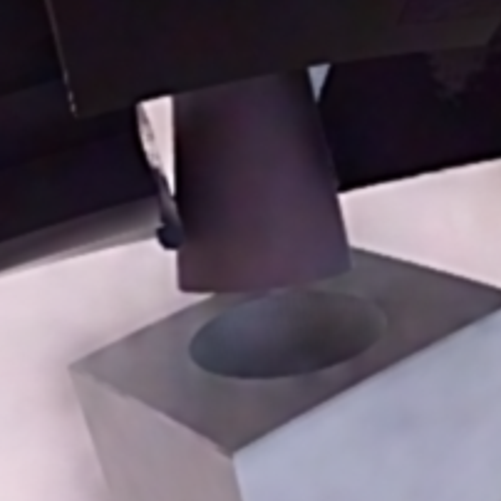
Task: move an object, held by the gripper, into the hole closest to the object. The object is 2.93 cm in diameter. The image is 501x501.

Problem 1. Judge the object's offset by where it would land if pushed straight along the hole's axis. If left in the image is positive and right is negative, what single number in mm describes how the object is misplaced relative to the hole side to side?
+1.9 mm

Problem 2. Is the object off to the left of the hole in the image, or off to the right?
It's off to the left.

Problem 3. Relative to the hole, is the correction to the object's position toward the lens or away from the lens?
Toward the lens

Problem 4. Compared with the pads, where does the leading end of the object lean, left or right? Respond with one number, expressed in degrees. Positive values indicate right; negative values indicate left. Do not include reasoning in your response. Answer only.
-5

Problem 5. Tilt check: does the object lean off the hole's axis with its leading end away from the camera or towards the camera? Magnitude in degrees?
towards, 12°

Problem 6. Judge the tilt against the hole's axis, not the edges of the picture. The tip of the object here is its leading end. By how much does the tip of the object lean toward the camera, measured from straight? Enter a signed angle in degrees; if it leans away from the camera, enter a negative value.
12°

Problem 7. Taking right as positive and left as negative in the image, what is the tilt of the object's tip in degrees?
-3°

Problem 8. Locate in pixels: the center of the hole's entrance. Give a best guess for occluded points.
(286, 330)

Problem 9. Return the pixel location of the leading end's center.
(265, 274)

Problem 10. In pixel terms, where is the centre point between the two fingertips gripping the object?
(245, 199)

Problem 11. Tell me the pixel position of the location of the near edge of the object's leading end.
(268, 289)

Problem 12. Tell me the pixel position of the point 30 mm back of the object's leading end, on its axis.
(242, 98)

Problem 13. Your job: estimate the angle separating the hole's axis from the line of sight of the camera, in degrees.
65°

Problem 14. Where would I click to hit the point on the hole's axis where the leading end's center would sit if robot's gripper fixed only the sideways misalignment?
(277, 276)

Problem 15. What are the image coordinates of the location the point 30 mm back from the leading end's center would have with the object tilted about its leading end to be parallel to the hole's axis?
(233, 101)

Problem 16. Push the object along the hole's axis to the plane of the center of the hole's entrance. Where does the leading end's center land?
(275, 328)

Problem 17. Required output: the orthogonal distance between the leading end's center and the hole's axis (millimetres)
2.6 mm
